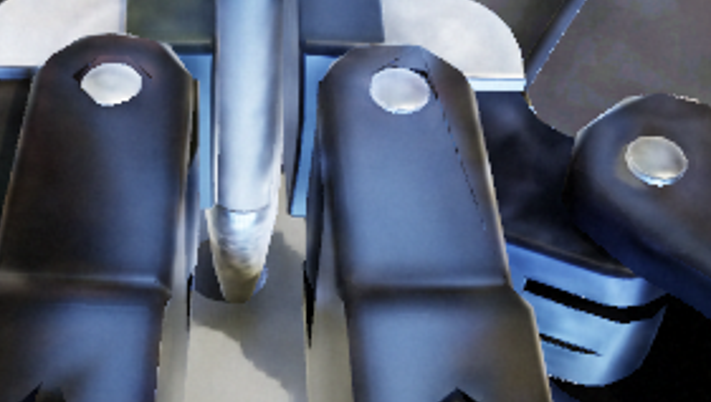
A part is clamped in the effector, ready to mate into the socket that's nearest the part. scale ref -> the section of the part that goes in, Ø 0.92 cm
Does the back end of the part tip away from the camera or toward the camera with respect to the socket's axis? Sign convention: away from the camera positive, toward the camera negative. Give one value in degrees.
-1

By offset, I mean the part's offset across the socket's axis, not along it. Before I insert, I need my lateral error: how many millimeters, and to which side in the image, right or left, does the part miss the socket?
2.1 mm, right

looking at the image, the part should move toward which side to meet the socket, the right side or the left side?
the left side

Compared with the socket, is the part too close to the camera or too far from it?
Too close

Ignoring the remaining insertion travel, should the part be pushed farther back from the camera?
Yes.

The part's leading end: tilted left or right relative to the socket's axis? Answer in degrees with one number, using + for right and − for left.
5

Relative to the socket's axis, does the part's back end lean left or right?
left
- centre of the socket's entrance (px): (225, 269)
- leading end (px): (237, 292)
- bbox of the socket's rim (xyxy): [184, 237, 266, 302]
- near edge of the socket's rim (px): (220, 301)
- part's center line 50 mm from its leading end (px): (249, 7)
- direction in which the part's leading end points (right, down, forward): [-0.07, 0.68, 0.73]
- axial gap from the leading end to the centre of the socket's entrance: 0.5 mm
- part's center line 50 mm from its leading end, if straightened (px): (286, 9)
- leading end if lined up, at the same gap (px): (225, 266)
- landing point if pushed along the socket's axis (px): (237, 294)
